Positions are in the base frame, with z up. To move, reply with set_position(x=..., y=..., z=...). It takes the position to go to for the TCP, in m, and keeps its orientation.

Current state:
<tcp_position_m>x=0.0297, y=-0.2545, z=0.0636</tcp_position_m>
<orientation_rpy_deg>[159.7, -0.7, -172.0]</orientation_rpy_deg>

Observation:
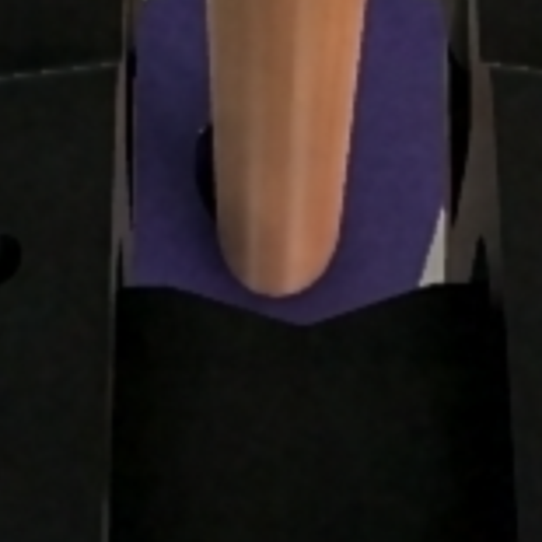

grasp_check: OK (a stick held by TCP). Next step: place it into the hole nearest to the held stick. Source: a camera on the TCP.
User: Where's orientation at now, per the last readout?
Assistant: [159.7, -0.7, -172.0]
